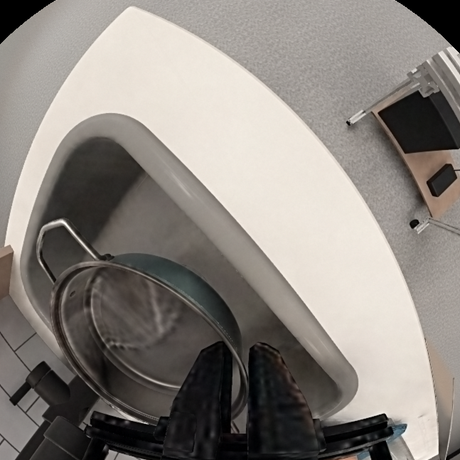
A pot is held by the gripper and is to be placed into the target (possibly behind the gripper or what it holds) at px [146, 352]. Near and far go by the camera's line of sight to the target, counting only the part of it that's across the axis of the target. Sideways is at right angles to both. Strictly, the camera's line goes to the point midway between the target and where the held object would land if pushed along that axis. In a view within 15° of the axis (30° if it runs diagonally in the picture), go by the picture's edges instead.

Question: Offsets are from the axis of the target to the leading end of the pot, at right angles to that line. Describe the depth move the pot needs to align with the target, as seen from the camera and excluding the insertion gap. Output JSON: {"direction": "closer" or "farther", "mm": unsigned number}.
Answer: {"direction": "farther", "mm": 27.4}
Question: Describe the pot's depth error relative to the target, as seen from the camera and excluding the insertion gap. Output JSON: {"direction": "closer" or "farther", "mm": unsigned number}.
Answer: {"direction": "closer", "mm": 27.4}
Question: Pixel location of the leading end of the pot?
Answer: x=157, y=332
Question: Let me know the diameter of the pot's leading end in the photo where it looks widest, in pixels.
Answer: 159 px
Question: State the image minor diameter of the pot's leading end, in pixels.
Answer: 111 px
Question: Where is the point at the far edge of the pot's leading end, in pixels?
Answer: x=134, y=367
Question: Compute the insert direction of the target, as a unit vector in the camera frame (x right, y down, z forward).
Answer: [0.19, -0.39, 0.90]
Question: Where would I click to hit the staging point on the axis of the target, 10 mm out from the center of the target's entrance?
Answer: x=138, y=363
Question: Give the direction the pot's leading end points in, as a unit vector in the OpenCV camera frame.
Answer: [0.18, -0.38, 0.91]
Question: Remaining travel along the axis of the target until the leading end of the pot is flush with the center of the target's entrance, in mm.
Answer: 4.6 mm
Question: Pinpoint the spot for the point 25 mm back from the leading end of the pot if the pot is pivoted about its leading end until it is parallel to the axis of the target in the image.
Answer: x=134, y=365
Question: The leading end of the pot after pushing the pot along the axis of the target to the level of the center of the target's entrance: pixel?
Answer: x=161, y=327
